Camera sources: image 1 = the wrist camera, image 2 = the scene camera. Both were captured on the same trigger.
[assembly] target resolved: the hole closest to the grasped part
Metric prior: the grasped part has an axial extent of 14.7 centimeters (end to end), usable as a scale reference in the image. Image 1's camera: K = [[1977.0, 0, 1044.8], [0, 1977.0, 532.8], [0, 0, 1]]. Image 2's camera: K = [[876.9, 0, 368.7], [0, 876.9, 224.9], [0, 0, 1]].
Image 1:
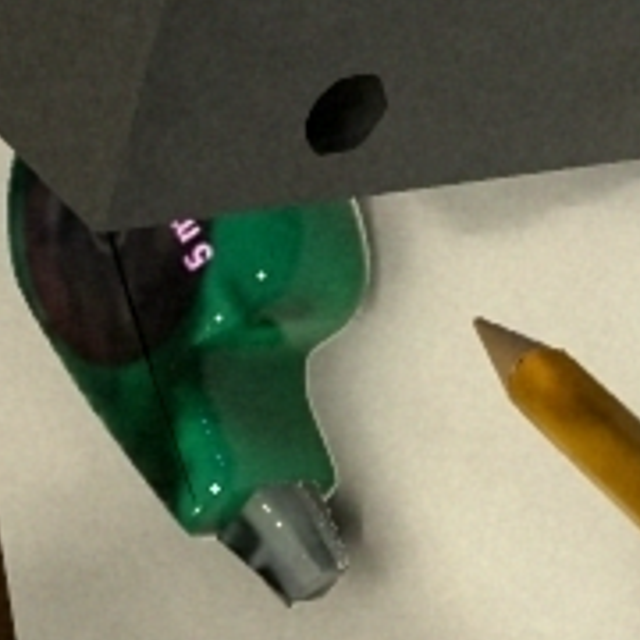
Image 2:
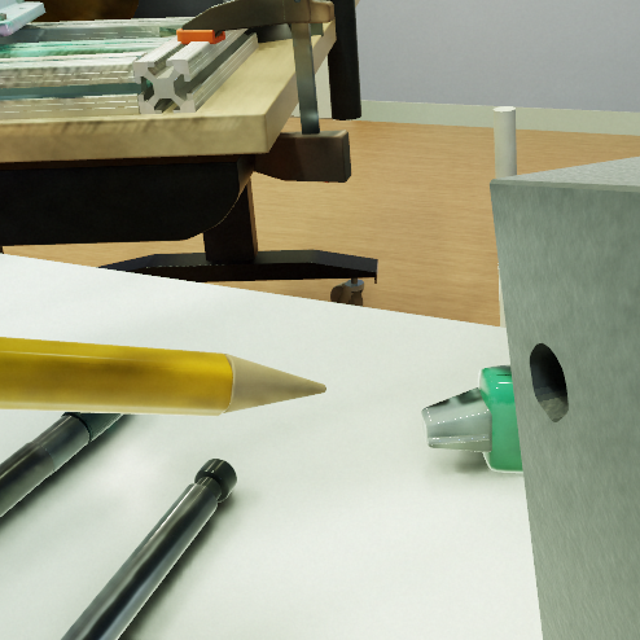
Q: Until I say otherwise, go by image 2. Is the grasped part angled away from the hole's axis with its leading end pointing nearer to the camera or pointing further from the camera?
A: Further
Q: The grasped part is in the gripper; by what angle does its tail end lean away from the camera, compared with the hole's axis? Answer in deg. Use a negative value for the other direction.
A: -20
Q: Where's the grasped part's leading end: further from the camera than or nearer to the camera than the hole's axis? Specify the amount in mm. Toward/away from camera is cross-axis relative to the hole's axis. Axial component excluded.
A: Further, 3.5 mm
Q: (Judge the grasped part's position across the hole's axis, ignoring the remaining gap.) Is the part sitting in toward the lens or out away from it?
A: out
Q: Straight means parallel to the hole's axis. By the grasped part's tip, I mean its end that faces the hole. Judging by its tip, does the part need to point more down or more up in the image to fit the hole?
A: up
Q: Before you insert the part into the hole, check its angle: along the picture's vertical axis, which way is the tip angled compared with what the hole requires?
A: Down
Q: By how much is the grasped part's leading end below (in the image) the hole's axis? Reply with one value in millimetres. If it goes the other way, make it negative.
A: -5.1
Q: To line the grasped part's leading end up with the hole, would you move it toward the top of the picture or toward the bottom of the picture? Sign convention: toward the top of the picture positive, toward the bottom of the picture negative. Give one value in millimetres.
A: -5.1
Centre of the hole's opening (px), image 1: [346, 115]
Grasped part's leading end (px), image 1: [476, 320]
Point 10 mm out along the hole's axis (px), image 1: [408, 172]
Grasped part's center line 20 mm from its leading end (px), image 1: [570, 409]
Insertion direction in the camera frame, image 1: [-0.72, -0.64, 0.26]
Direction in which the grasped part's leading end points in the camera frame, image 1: [-0.62, -0.48, 0.62]
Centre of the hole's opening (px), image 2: [548, 382]
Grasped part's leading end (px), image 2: [326, 388]
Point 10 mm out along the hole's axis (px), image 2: [475, 398]
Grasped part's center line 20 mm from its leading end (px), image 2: [170, 380]
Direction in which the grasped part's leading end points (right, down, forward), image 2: [0.85, 0.14, 0.51]
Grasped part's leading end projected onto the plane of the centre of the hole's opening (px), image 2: [527, 346]
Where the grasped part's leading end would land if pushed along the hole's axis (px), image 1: [304, 156]
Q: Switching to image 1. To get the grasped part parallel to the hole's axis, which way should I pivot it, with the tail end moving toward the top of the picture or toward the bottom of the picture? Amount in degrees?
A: Down, 1°
